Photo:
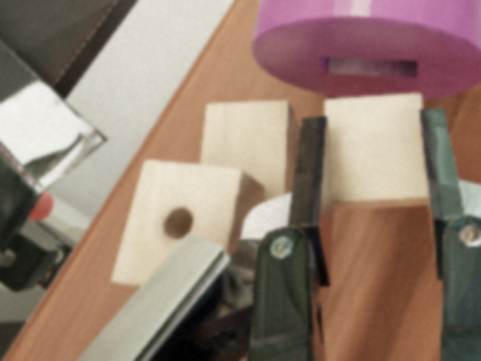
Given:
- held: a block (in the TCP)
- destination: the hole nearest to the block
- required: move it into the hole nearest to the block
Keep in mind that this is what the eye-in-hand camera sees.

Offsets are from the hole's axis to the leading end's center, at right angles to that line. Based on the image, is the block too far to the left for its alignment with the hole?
No
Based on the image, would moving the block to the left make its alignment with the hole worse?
No
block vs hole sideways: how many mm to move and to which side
2.3 mm, left
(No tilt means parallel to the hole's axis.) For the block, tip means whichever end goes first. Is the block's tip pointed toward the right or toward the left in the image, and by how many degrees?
Toward the left, 7.0°
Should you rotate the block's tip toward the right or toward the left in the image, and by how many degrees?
Toward the right, 7.0°
